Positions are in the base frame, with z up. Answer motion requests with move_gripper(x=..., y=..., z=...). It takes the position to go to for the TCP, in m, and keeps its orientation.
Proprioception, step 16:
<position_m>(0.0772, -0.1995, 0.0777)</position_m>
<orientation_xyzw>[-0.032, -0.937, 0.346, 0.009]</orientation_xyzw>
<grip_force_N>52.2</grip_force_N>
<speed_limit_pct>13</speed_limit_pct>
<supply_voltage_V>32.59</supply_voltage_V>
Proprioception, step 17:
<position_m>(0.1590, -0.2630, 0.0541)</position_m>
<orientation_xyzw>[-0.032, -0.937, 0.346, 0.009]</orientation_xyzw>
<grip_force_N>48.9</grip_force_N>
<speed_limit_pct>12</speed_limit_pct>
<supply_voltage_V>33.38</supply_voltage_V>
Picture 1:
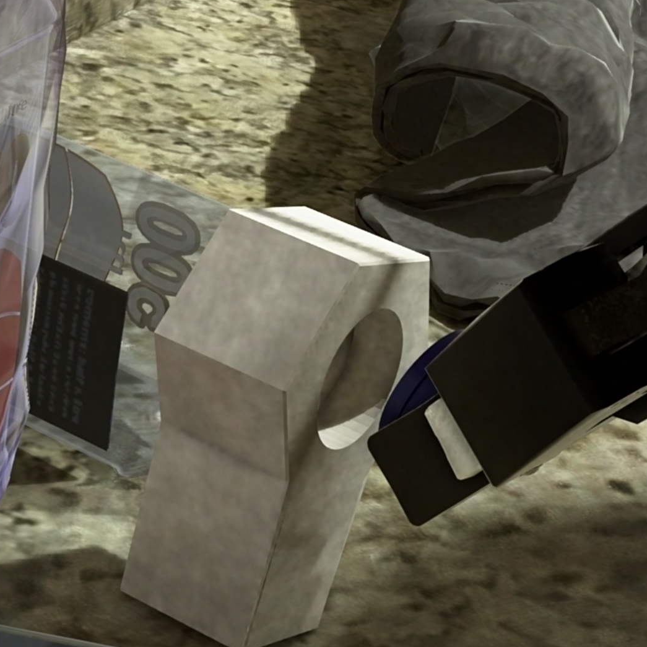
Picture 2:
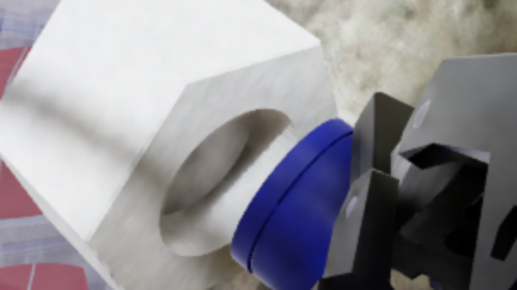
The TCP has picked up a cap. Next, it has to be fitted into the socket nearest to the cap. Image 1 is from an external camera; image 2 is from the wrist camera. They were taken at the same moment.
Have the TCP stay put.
move_gripper(x=0.1590, y=-0.2630, z=0.0541)
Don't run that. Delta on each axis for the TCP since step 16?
(0.0818, -0.0635, -0.0236)
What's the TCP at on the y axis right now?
-0.2630
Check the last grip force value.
48.9 N
